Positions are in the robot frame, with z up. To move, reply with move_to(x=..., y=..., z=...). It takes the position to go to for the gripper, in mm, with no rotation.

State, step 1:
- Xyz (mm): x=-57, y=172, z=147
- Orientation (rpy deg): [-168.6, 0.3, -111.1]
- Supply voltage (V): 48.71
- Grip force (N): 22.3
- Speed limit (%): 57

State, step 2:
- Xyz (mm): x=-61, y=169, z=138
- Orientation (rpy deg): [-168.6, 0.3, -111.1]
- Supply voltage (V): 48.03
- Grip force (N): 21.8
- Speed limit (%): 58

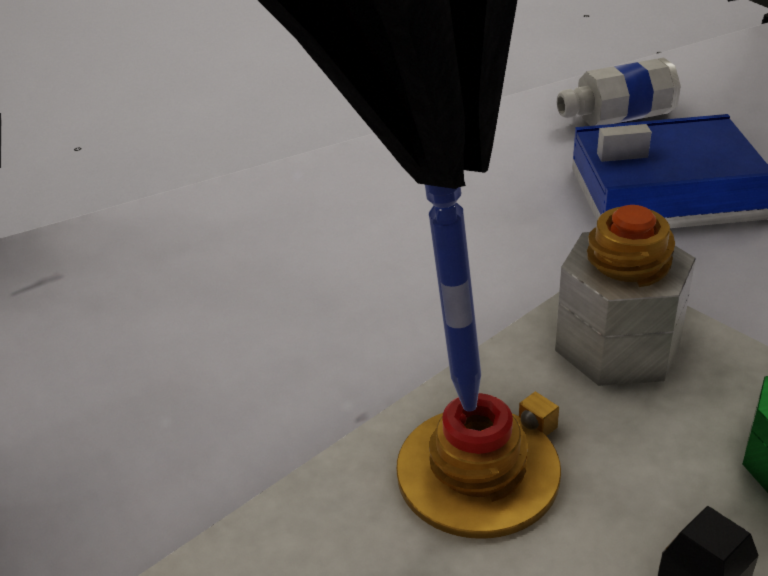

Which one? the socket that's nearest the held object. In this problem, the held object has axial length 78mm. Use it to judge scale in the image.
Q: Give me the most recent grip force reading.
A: 21.8 N
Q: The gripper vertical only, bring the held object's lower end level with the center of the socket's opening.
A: move_to(x=-61, y=169, z=136)
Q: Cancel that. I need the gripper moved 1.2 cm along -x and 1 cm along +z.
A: move_to(x=-73, y=169, z=148)
